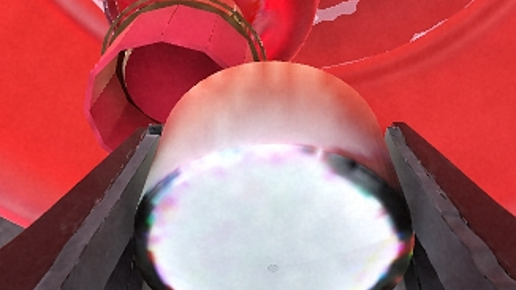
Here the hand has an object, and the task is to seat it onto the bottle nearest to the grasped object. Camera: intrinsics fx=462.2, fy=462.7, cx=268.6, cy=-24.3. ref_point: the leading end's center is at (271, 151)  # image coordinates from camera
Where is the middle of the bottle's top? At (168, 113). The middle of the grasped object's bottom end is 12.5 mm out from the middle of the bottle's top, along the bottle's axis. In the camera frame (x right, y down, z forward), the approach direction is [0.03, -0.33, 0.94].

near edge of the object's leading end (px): (297, 61)
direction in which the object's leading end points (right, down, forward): [0.00, -0.40, 0.92]
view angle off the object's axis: 44.5°
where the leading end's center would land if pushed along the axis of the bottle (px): (273, 114)
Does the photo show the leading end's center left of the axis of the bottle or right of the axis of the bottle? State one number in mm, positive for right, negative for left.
24.1
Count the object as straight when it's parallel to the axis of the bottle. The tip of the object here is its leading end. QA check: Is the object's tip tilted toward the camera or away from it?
The tip is tilted 3.9° toward the camera.
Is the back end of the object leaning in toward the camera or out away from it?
away
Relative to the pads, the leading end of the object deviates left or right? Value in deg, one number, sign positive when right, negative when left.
-0.1
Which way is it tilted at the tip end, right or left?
left
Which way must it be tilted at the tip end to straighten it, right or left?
right
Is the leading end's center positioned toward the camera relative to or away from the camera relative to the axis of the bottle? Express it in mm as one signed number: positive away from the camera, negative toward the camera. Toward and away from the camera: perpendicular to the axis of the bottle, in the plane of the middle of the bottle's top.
-5.6
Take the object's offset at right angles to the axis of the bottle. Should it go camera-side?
No.
